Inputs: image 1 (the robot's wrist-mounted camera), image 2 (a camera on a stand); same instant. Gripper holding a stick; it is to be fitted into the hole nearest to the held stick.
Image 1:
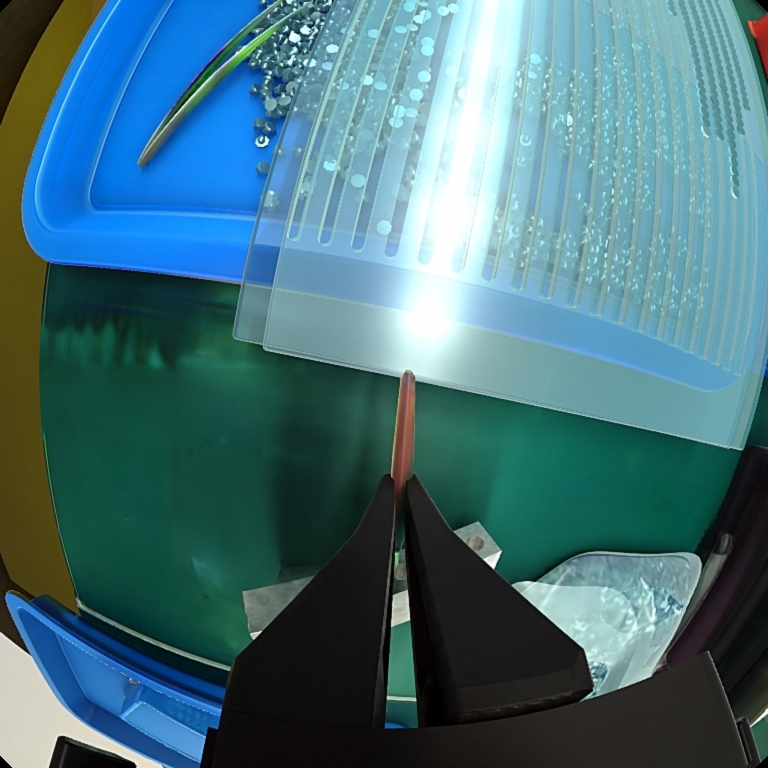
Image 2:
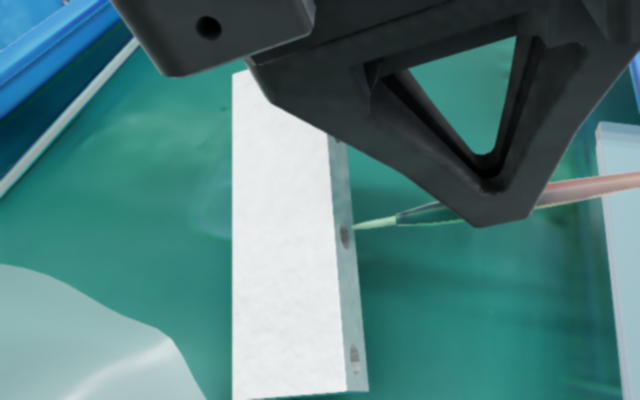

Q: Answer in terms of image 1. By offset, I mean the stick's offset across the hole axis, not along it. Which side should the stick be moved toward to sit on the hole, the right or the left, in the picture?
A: right
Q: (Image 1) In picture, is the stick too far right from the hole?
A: No
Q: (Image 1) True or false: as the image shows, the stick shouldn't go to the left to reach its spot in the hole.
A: True
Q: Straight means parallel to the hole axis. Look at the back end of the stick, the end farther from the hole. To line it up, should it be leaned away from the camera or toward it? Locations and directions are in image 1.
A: Toward it
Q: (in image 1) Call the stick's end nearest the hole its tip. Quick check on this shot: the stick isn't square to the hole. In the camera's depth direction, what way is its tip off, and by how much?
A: Toward the camera, 2°
